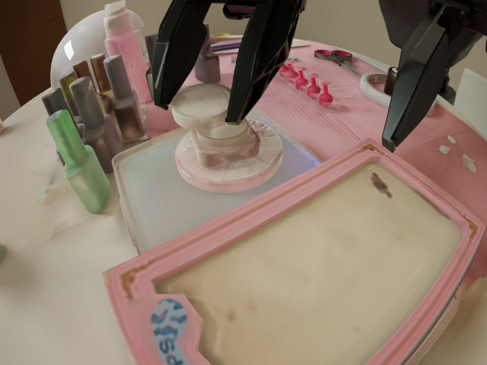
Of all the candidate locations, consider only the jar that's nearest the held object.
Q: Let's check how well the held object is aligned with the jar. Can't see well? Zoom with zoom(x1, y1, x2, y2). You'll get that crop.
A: zoom(140, 70, 270, 200)
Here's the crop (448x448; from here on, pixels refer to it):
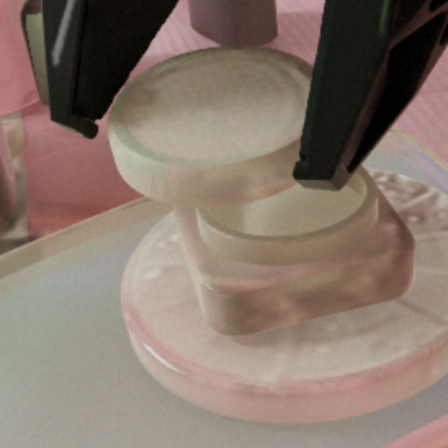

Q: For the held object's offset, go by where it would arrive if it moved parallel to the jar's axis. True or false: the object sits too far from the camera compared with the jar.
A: True

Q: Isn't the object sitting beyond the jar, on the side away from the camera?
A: Yes

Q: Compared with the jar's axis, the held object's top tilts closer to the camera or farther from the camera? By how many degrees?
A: 10° closer

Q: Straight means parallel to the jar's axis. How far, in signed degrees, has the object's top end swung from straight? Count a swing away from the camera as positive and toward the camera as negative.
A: -10°
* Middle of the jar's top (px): (285, 193)
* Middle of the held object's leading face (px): (223, 137)
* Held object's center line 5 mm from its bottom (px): (219, 108)
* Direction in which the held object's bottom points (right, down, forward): [0.01, 0.58, 0.81]
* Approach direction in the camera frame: [0.05, 0.72, 0.70]
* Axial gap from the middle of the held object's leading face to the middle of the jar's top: 8.7 mm
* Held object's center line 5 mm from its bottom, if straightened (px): (218, 105)
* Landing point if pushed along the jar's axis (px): (231, 189)
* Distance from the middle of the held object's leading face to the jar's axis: 8.3 mm
